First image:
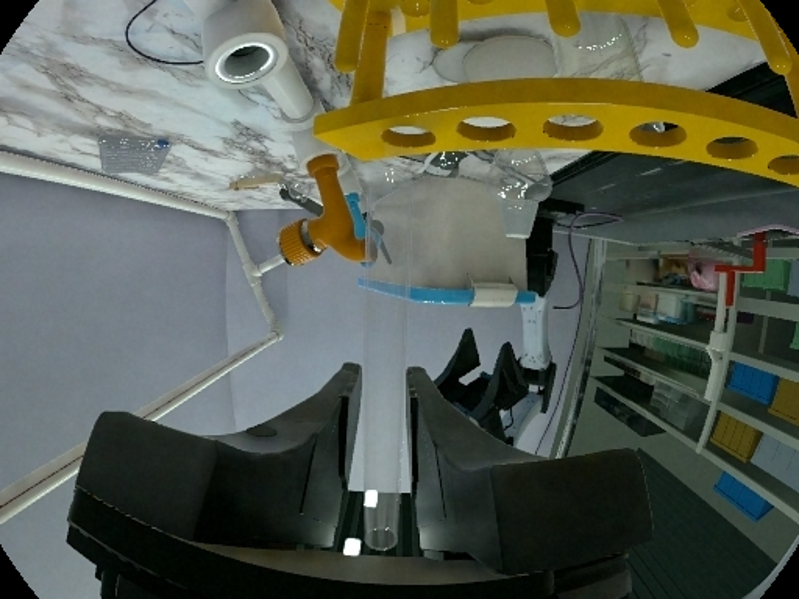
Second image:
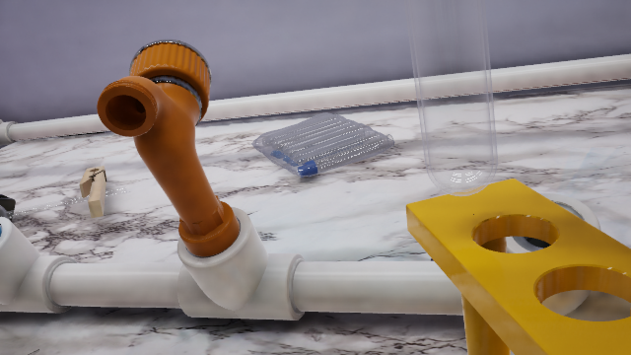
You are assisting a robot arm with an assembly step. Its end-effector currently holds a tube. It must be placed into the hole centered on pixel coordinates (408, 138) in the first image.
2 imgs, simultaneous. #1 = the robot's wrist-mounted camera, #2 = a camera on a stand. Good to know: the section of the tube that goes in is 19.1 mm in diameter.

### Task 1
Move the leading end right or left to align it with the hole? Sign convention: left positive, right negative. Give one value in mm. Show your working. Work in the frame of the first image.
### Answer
Leading end at (391, 168), hole at (408, 138)
Gap along the axis ≈ 9.5 mm
Pushed straight in, it lands at (392, 148)
Its miss has a component of 14.9 px left
Scale that way ≈ 2.37 px/mm
Offset = 14.9 / 2.37 = 6.3 mm
So: -6.3

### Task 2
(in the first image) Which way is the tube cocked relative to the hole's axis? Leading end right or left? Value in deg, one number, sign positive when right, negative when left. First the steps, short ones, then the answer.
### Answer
Leading end at (391, 168)
50 mm back along its center line: (387, 282)
If it were straight, that would be at (384, 282)
The difference has a component of 2.4 px right
At about 2.34 px/mm, that's 2.4 / 2.34 = 1.0 mm
Its rear end leans asin(1.0 / 50) = 1° that way, so its leading end points left
So: -1

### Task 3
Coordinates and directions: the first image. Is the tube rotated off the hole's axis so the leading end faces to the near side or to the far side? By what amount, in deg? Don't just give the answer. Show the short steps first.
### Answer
If it were straight, the tube would be seen about 72° from end-on
It's seen about 73° from end-on
Its rear end leans 73 - 72 = 1° to the far side, so its leading end points to the near side
So: 1° to the near side

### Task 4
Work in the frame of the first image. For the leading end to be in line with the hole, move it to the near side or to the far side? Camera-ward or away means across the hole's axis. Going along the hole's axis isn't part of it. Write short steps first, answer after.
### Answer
The first image: leading end at (391, 168), hole at (408, 138)
The second image: leading end at (464, 193), hole at (514, 232)
Let g be the gap along the axis, d the offset away from the first image's camera, and s the offset to the right in the first image
s ≈ -6.3 mm
In the first image it looks 13.8 mm out along the axis: 0.92 g + 0.39 d + 0.01 s = 13.8
In the second image it looks -12.8 mm across the axis (right is positive): -1.0 d - 0.02 s = -12.8
Solving: g = 9.6 mm, d = 12.9 mm
So: Near side
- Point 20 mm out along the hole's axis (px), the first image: (405, 184)
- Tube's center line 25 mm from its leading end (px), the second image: (455, 108)
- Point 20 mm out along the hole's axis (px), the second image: (510, 164)
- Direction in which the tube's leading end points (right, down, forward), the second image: [0.19, 0.92, 0.36]
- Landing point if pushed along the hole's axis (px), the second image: (467, 223)
